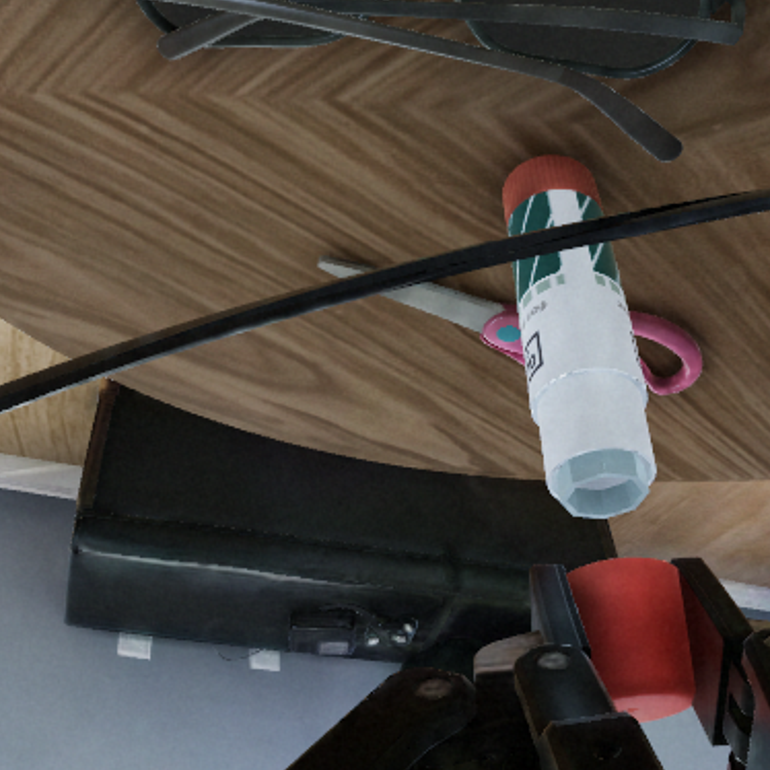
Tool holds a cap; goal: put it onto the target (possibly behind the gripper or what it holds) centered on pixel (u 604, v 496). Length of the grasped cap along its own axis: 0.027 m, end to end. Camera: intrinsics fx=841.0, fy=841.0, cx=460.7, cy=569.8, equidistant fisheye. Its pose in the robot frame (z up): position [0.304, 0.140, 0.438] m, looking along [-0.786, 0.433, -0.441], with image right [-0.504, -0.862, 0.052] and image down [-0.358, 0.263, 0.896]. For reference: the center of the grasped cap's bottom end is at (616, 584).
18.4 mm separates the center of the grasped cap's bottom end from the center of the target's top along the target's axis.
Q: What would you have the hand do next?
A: Shift the cap 3.9 mm closer to the camera. Then guide it straight on.
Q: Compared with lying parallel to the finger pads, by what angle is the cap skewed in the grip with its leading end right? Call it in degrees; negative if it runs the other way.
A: -0.2
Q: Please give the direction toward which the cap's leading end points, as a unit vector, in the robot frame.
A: [0.03, -0.02, -1.00]
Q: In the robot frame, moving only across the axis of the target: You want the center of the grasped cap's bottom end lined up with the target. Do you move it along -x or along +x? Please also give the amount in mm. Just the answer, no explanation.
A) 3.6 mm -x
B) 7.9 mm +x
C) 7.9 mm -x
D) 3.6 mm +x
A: D
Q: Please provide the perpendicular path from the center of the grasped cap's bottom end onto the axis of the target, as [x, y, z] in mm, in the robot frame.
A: [3.6, -1.3, 0.0]
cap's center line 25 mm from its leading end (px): (632, 703)
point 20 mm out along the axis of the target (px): (617, 583)
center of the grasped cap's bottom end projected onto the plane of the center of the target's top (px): (605, 506)
